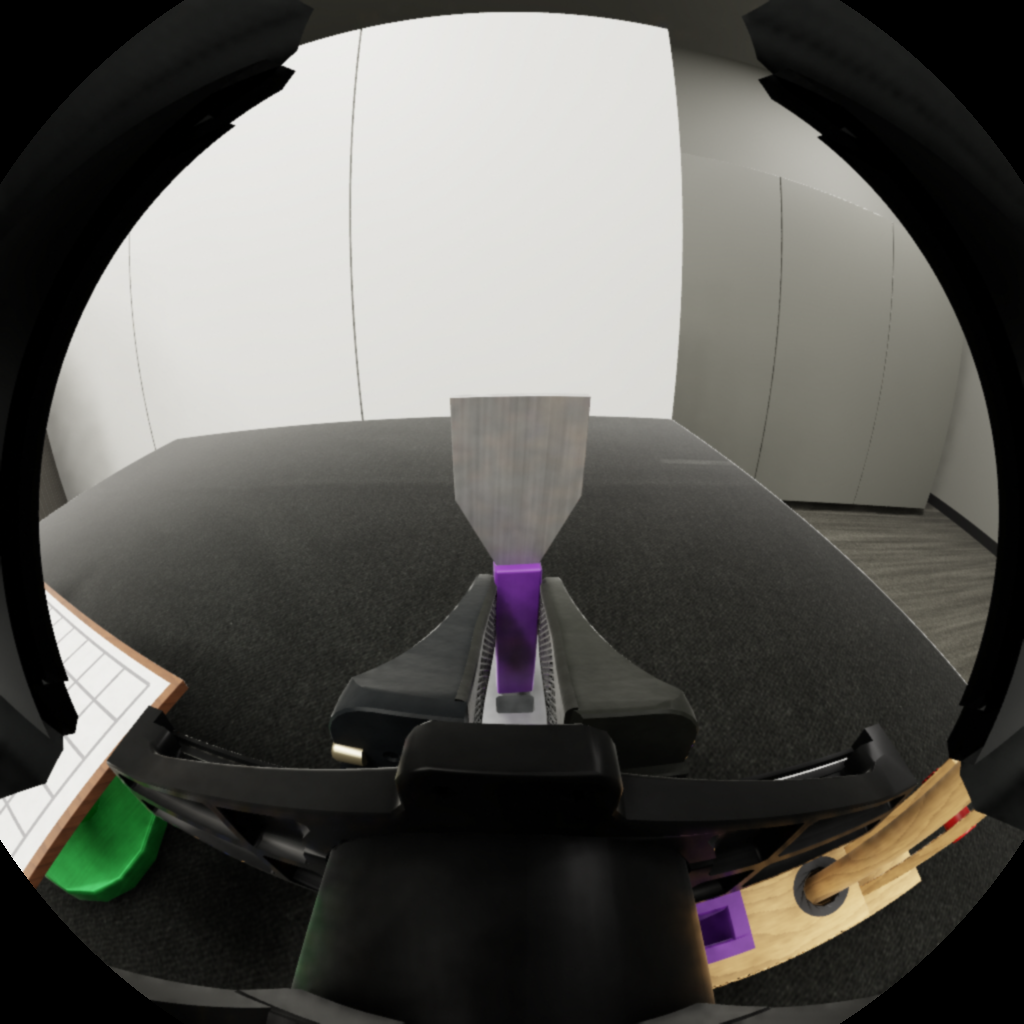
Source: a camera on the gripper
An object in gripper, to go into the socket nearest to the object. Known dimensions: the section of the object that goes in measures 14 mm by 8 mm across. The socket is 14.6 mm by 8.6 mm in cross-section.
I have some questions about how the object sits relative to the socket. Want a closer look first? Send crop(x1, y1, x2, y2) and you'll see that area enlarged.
crop(440, 610, 610, 780)
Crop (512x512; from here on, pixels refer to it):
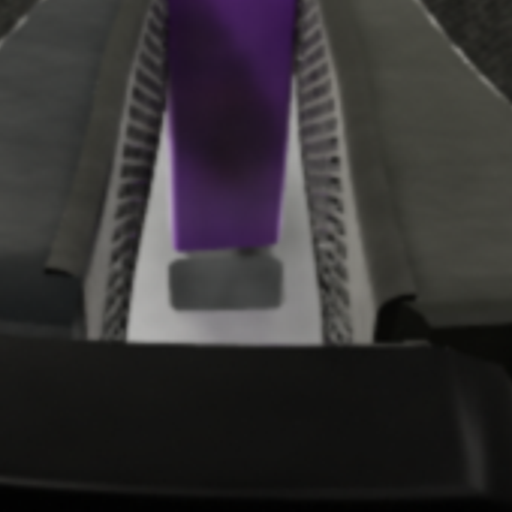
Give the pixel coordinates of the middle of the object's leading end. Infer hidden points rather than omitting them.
x=223, y=228
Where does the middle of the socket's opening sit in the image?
x=226, y=283
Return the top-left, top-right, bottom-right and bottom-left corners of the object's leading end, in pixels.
x=168, y=208, x=273, y=200, x=281, y=248, x=172, y=256
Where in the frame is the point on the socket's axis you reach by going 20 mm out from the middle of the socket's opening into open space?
x=226, y=182
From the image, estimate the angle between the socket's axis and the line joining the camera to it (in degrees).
36.9°
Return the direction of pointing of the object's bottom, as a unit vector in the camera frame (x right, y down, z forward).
[-0.01, 0.86, 0.51]
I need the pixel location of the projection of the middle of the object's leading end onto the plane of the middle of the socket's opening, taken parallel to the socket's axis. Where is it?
x=223, y=238
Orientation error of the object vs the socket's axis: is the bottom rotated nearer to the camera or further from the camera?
Further
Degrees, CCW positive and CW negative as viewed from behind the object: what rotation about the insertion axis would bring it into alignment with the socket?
-4.1°
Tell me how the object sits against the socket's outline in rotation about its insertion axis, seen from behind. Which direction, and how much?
Counterclockwise, 4.1 degrees
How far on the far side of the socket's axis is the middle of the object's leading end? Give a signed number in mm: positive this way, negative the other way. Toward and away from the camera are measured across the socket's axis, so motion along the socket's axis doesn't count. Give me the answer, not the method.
7.6
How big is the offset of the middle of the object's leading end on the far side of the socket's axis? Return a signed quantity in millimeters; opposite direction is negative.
7.6
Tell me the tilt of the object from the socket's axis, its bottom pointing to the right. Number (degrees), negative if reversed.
-1.0
